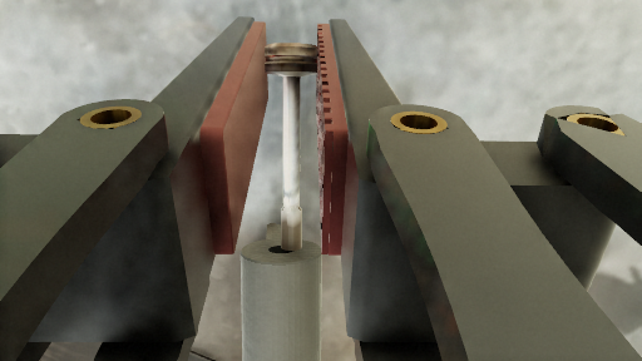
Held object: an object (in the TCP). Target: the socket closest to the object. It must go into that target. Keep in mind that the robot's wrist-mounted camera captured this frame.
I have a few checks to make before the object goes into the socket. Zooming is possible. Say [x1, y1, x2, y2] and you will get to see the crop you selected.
[220, 130, 380, 290]
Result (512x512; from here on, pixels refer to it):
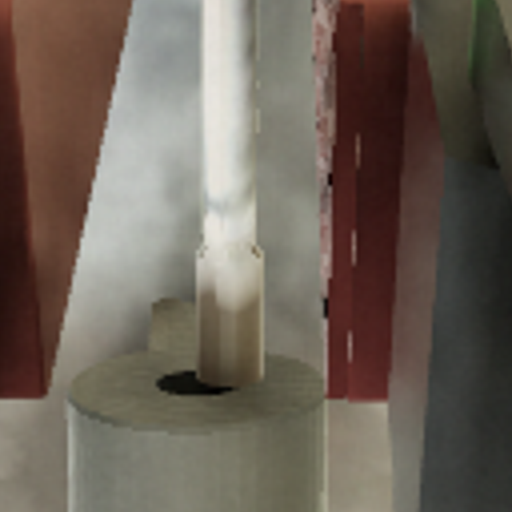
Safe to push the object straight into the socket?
Not yet. Move the object 2.8 mm left and 2.1 mm away from the camera. Then push it straight in.
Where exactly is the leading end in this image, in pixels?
(229, 376)
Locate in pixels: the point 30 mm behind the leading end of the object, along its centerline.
(230, 36)
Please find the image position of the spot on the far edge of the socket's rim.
(198, 370)
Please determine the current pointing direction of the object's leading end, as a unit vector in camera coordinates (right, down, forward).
[-0.01, 0.99, 0.17]
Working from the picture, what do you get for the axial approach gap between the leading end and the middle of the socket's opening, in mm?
1.2 mm
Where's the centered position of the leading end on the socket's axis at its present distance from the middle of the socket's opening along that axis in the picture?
(198, 369)
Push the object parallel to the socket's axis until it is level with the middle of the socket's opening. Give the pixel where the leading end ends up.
(229, 389)
